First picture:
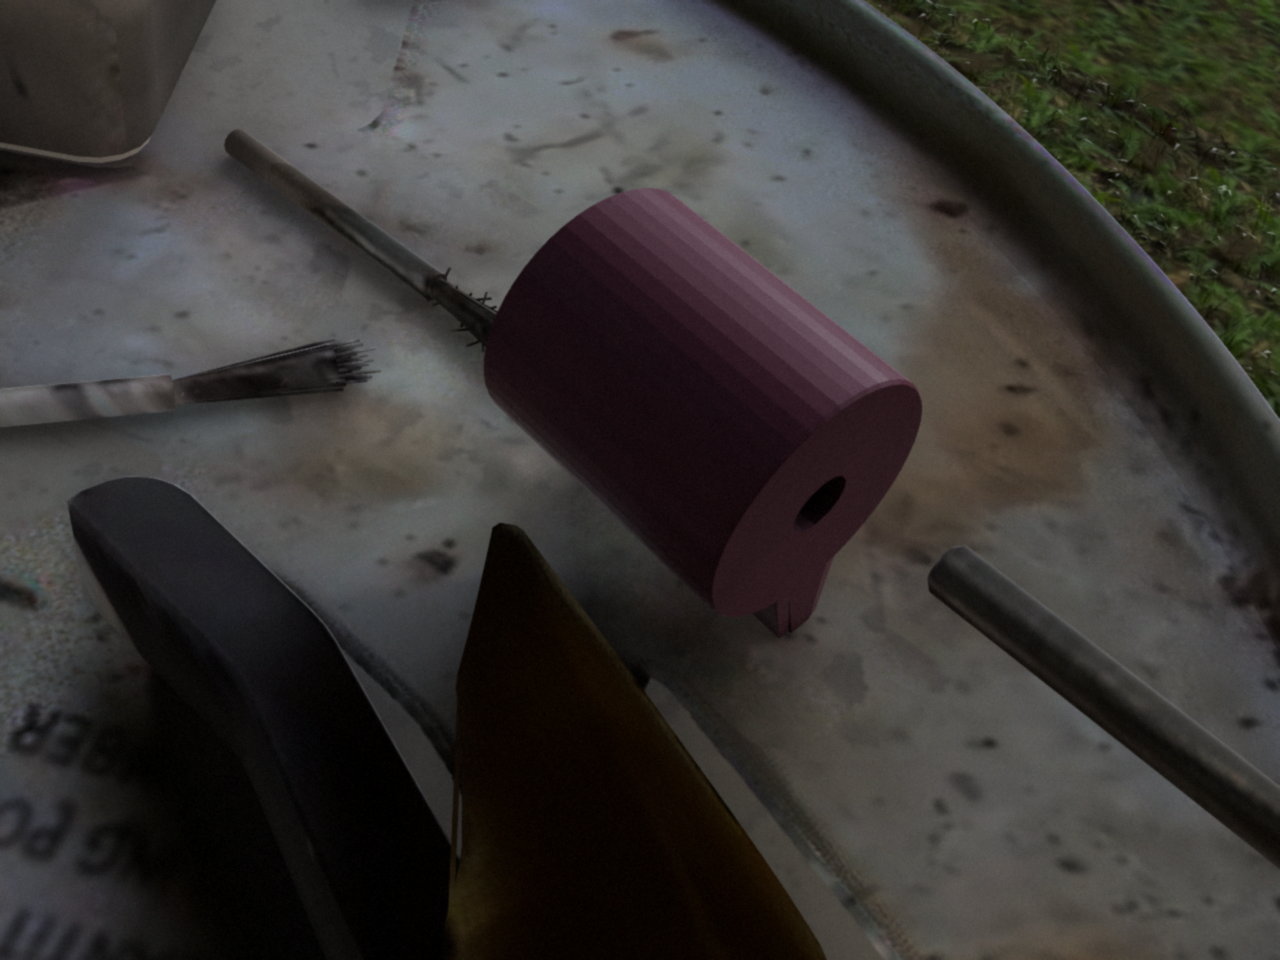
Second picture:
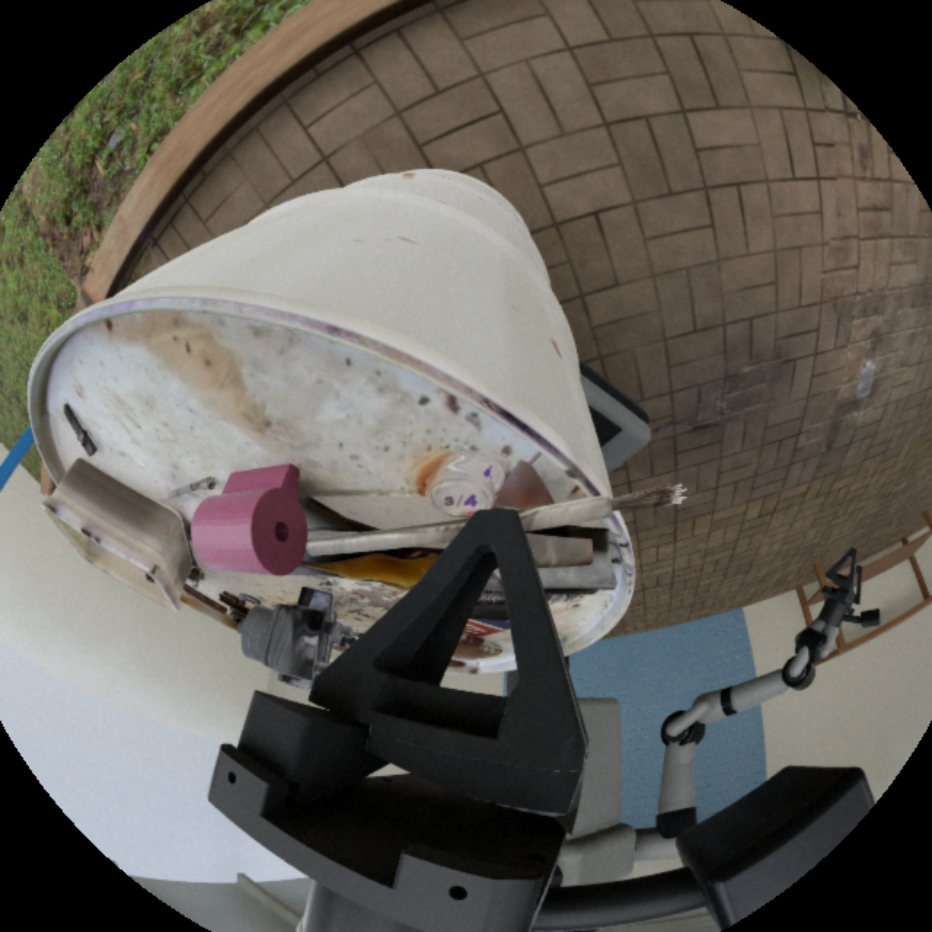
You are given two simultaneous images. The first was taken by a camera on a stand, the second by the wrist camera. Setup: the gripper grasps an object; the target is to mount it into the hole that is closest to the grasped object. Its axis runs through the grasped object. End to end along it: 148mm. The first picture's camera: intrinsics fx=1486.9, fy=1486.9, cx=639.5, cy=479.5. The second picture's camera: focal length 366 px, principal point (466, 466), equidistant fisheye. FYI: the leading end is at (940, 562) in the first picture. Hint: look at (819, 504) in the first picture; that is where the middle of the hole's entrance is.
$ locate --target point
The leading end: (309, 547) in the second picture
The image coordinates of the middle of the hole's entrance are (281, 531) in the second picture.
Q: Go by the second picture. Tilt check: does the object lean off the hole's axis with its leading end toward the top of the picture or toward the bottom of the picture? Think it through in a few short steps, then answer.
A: Leading end at (309, 547)
50 mm back along its center line: (414, 537)
If it were straight, that would be at (416, 544)
The difference has a component of 7.4 px toward the top of the picture
At about 2.69 px/mm, that's 7.4 / 2.69 = 2.8 mm
Its rear end leans asin(2.8 / 50) = 3° that way, so its leading end points toward the bottom of the picture
Answer: Down
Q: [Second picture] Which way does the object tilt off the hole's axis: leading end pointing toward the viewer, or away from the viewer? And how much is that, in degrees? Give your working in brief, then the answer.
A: If it were straight, the object would be seen about 52° from end-on
It's seen about 50° from end-on
Its rear end leans 52 - 50 = 2° toward the viewer, so its leading end points away from the viewer
Answer: 2° away
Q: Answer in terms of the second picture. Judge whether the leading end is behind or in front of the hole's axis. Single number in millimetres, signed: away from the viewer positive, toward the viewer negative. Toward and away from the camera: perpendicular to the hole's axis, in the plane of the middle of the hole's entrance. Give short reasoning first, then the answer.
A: The second picture: leading end at (309, 547), hole at (281, 531)
The first picture: leading end at (940, 562), hole at (819, 504)
Let g be the gap along the axis, d the offset away from the second picture's camera, and s the offset downward in the second picture
s ≈ 7.0 mm
In the second picture it looks 12.0 mm out along the axis: 0.74 g + 0.68 d - 0.02 s = 12.0
In the first picture it looks -4.4 mm across the axis (down is positive): 0.99 d - 0.16 s = -4.4
Solving: g = 19.4 mm, d = -3.3 mm
Answer: -3.3
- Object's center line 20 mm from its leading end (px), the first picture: (1066, 667)
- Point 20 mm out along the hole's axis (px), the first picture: (929, 599)
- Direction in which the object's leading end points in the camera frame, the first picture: [-0.69, -0.61, 0.38]
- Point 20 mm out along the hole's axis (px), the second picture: (314, 530)
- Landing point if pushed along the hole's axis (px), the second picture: (277, 547)
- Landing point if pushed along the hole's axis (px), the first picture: (829, 468)
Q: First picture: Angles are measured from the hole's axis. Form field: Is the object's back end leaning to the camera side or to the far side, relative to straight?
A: The back end leans 3° to the far side.
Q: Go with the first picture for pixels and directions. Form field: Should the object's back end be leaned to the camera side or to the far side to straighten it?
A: The back end should be leaned 3° to the camera side.
